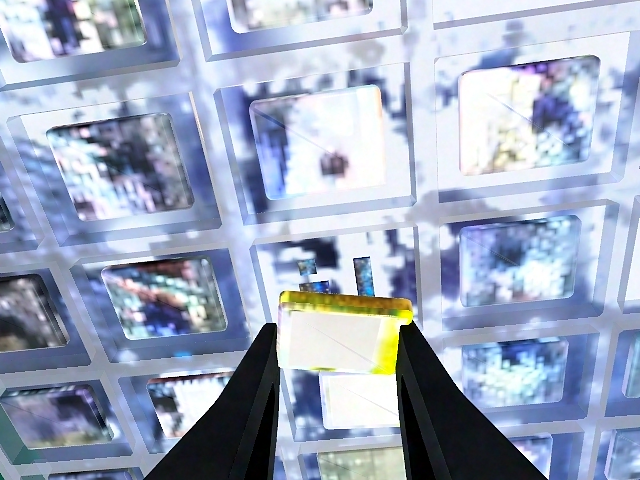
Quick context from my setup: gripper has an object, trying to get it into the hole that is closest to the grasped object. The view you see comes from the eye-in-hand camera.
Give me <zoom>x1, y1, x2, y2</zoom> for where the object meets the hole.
<zoom>160, 120, 520, 480</zoom>
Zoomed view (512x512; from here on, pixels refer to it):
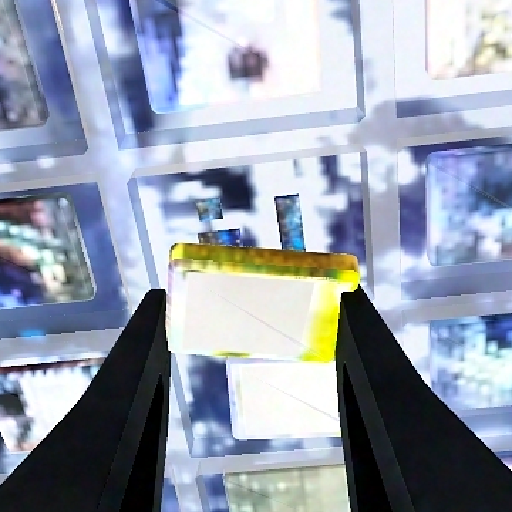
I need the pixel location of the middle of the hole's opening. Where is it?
[255, 243]
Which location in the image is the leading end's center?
[257, 294]
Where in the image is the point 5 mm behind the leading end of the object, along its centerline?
[257, 316]
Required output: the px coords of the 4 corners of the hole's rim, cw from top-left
[124, 178], [367, 150], [375, 303], [158, 324]
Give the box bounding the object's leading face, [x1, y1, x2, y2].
[166, 238, 359, 342]
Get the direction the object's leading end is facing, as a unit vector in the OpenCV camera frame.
[0.02, -0.66, 0.75]
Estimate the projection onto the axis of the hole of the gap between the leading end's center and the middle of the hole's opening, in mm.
16 mm
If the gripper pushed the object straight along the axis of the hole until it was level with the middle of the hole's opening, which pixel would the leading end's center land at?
[255, 242]
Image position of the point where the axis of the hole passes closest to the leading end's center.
[257, 294]
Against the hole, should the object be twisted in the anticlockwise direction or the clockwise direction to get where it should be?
anticlockwise
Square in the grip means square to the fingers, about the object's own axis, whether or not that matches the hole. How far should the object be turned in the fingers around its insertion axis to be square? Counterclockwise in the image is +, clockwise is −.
7°
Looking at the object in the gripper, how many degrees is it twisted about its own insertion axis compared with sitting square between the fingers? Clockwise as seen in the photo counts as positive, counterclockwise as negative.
7°
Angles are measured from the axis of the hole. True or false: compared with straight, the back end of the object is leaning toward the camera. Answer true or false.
false
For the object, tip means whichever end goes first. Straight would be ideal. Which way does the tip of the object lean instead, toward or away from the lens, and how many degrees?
Toward the lens, 13°
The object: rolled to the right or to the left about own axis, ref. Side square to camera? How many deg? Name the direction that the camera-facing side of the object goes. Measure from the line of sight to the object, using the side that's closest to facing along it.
Right, 7°
